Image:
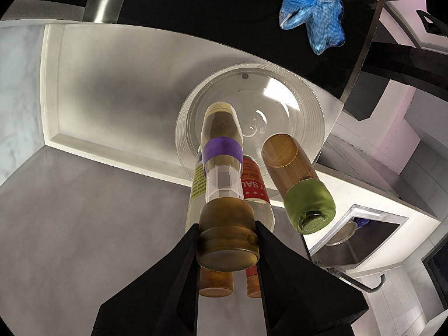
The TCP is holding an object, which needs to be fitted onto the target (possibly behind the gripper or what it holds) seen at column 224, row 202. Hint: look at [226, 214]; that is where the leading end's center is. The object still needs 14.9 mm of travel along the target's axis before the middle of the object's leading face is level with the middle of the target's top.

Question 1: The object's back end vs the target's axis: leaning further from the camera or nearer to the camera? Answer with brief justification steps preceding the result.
If it were straight, the object would be seen about 48° from end-on
It's seen about 52° from end-on
Its back end leans 52 - 48 = 4° further from the camera, so its leading end points nearer to the camera
Final answer: further
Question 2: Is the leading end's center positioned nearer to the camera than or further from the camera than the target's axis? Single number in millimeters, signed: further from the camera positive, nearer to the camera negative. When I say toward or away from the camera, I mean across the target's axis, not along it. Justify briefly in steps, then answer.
Leading end at [226, 214], target at [224, 202]
Gap along the axis ≈ 14.9 mm
Pushed straight on, it lands at [225, 198]
Its miss has a component of 4.3 px nearer to the camera
Scale that way ≈ 1.02 px/mm
Offset = 4.3 / 1.02 = 4.2 mm
Final answer: -4.2
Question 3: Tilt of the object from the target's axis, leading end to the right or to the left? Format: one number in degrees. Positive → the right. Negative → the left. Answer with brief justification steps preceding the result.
Leading end at [226, 214]
30 mm back along its center line: [227, 257]
If it were straight, that would be at [229, 255]
The difference has a component of 1.2 px to the left
At about 1.89 px/mm, that's 1.2 / 1.89 = 0.6 mm
Its back end leans asin(0.6 / 30) = 1° that way, so its leading end points to the right
Final answer: 1
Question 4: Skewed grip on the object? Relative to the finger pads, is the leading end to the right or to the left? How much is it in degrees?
1° right
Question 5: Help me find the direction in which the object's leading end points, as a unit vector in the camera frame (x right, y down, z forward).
[-0.01, -0.61, 0.79]
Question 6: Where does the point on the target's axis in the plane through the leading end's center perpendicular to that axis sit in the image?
[225, 218]
